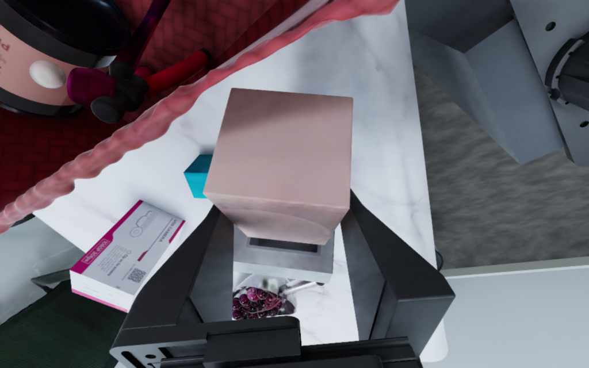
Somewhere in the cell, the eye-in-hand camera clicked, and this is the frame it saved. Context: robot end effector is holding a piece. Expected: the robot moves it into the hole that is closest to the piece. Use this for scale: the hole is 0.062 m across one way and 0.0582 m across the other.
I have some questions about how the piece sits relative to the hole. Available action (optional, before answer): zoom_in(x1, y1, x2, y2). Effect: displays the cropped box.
zoom_in(130, 58, 440, 368)
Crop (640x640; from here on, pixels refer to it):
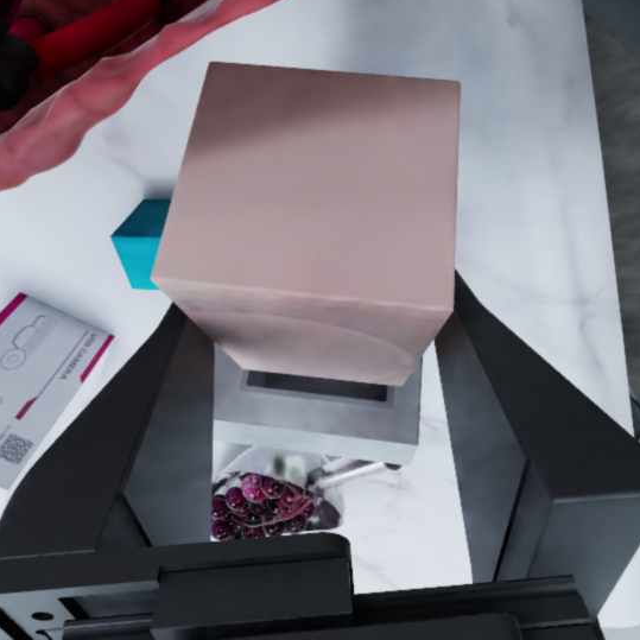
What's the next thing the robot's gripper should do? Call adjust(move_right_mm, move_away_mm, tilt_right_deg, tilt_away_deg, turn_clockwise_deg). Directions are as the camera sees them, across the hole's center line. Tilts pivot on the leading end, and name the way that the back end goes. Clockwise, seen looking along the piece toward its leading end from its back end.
adjust(-4.0, 5.5, -1, 9, 1)
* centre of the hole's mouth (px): [325, 331]
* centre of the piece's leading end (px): [330, 305]
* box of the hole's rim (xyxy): [245, 271, 396, 402]
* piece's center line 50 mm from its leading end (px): [326, 257]
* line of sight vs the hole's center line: 24°
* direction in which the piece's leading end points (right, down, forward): [0.01, 0.38, 0.93]
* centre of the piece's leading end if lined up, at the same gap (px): [318, 295]
